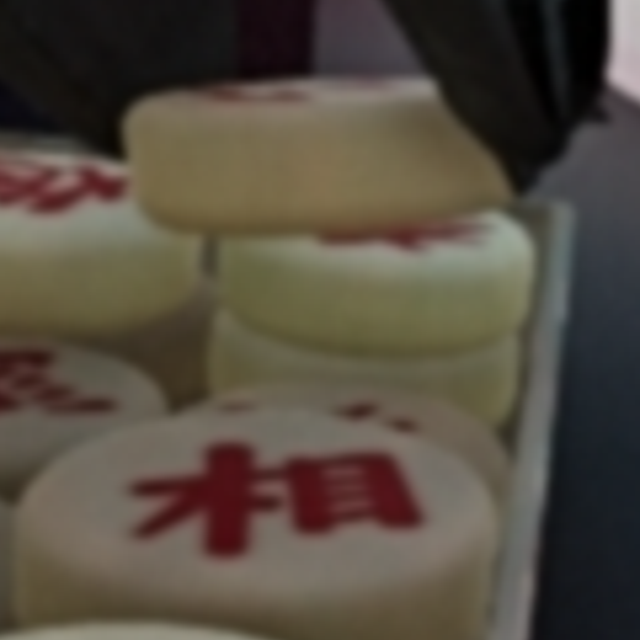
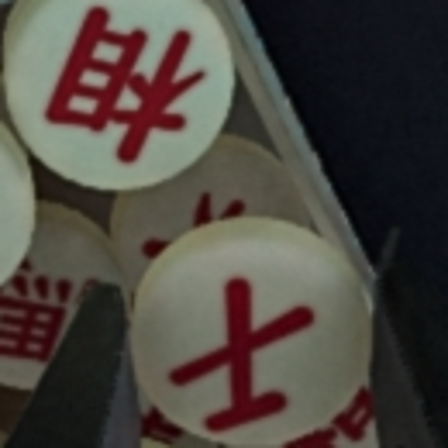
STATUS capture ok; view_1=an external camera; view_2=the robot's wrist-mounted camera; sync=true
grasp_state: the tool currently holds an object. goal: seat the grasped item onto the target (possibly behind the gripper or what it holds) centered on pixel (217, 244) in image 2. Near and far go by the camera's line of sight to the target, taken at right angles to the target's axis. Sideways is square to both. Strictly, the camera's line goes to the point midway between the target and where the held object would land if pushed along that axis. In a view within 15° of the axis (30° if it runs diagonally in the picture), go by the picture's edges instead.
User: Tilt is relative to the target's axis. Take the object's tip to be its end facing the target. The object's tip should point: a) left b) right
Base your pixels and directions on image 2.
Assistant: a
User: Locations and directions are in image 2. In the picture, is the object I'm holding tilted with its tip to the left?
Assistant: No
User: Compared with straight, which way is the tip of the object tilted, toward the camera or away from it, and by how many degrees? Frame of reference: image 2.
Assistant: Away from the camera, 8°
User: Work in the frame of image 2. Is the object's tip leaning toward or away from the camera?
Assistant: It's leaning away from the camera.
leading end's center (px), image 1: (340, 214)
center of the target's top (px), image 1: (334, 439)
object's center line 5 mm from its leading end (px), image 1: (333, 147)
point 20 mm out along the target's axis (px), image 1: (350, 194)
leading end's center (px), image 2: (249, 316)
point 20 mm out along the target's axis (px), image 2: (255, 317)
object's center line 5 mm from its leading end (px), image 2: (251, 336)
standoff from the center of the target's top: 18.6 mm
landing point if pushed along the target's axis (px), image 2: (215, 249)
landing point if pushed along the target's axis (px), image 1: (325, 441)
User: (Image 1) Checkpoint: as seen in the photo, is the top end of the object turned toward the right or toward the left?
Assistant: left
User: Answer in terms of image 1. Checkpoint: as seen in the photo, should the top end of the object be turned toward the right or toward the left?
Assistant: right
